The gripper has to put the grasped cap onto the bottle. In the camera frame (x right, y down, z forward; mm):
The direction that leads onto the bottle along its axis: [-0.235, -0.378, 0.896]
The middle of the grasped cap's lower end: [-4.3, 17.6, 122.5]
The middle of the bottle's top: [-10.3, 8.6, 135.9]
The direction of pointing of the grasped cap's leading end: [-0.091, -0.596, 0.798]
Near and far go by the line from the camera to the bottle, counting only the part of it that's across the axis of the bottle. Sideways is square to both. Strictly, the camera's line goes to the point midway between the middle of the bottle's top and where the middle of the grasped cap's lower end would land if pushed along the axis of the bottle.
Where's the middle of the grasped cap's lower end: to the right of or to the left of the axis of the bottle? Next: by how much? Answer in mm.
1.0 mm right

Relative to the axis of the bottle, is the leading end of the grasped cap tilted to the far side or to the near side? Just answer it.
Near side

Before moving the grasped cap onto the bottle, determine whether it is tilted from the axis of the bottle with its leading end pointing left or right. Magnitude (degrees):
12° right

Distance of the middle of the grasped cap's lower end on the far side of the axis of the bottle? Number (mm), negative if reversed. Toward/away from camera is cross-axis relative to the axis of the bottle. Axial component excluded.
3.5
